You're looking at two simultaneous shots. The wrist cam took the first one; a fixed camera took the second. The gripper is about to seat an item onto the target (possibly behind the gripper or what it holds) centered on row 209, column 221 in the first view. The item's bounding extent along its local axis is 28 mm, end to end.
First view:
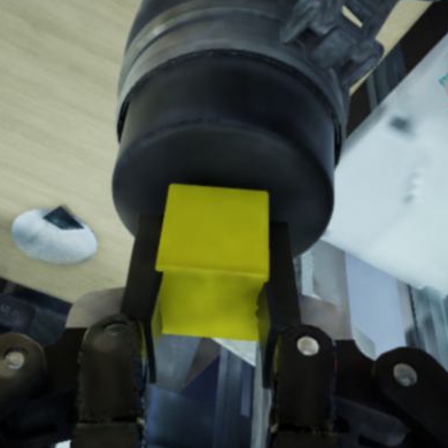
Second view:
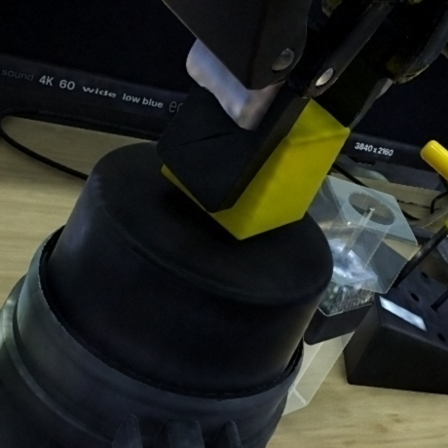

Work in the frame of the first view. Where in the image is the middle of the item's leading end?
(218, 220)

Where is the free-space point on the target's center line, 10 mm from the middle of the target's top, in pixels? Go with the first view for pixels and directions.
(218, 236)

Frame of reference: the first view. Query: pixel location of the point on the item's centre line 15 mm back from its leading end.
(214, 263)

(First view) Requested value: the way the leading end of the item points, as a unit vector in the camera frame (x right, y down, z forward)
[0.07, -0.62, 0.78]

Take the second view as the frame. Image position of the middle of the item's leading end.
(233, 197)

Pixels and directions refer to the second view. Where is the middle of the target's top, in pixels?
(222, 211)

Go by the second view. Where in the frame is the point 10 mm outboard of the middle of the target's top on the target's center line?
(238, 179)

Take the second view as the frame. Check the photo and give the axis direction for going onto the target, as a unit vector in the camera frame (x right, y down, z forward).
[-0.47, 0.77, 0.43]

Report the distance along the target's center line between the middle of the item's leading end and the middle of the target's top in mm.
4.9 mm

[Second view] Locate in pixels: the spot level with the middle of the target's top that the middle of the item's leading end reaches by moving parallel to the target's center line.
(225, 212)

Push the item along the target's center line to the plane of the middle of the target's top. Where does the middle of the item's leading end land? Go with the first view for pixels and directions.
(219, 207)

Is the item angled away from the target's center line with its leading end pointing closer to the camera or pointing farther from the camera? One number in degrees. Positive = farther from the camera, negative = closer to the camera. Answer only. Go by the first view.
+1
